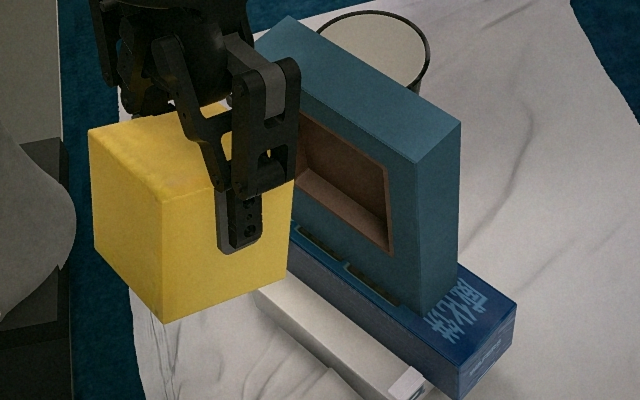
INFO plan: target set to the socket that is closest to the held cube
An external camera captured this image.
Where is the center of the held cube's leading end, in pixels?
(251, 187)

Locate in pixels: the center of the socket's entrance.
(333, 175)

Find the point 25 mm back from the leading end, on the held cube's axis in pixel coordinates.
(208, 201)

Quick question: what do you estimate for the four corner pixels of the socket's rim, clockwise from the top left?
(273, 93), (382, 168), (390, 253), (292, 181)

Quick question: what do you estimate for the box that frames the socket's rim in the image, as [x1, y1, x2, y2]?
[273, 93, 390, 253]

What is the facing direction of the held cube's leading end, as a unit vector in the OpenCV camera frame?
[0.78, -0.28, 0.55]

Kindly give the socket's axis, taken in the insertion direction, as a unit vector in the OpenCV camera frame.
[0.69, -0.63, 0.36]

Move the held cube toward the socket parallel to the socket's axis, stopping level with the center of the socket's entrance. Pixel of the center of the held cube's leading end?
(307, 138)

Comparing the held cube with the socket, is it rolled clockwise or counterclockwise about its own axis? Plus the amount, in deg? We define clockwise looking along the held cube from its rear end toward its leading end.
9° counterclockwise

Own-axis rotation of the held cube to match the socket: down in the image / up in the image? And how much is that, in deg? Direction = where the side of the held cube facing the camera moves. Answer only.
9° down

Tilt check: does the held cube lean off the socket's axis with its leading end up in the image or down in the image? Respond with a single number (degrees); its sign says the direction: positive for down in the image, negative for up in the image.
19

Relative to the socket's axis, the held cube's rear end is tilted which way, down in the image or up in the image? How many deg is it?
19° up

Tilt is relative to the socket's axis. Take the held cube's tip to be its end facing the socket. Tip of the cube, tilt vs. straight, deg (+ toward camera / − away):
-14°

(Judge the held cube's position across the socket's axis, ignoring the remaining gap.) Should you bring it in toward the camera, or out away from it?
Out away from it

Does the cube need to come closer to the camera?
No.
